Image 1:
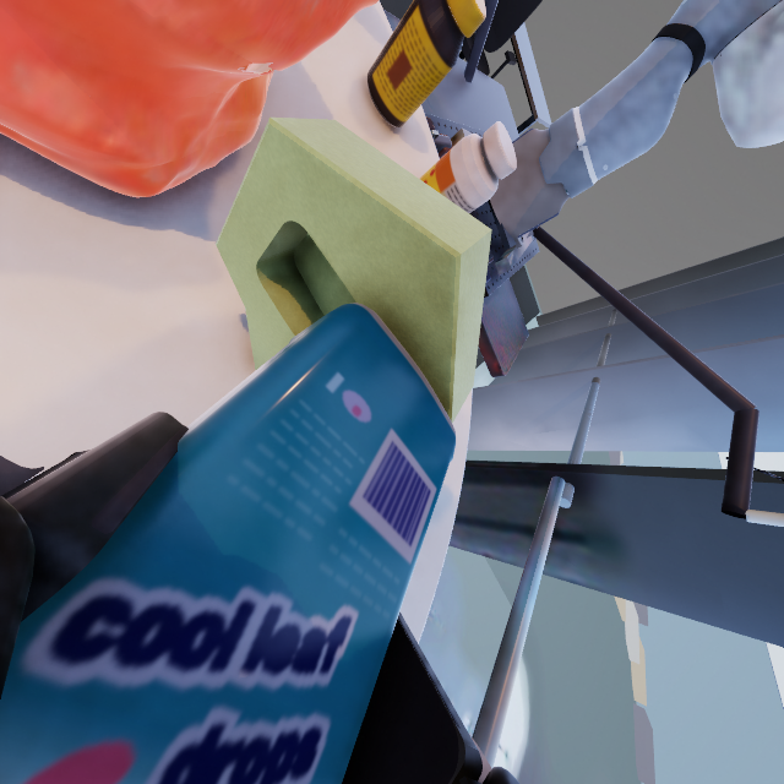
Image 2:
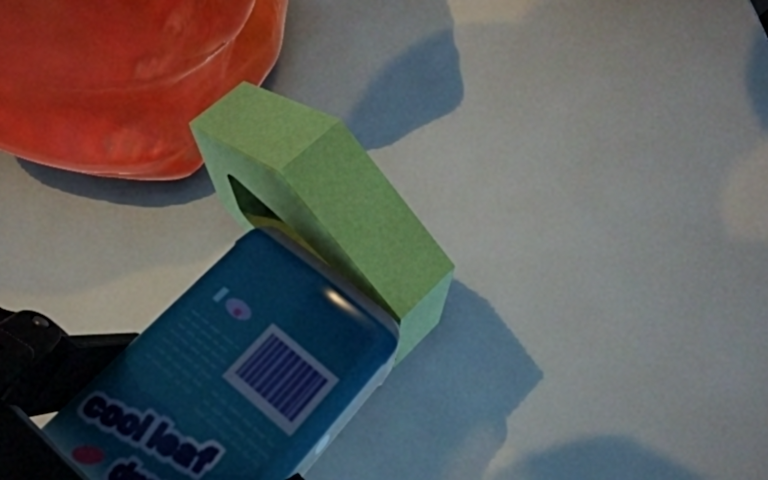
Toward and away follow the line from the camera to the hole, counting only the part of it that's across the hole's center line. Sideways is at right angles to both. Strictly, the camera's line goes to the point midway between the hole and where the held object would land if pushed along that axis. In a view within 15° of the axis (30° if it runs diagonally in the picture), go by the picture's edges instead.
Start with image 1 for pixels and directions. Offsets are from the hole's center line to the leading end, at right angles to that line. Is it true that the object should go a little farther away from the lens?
Yes

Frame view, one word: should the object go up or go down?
up

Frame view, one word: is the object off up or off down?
down

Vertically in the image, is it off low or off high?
Low

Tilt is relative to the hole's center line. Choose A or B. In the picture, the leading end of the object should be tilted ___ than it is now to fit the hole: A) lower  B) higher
A

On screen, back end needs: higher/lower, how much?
Higher, 6°

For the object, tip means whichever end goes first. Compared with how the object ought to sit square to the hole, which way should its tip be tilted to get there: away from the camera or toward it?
Toward it

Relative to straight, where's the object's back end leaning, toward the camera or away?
It's leaning toward the camera.

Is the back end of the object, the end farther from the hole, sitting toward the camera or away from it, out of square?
Toward the camera
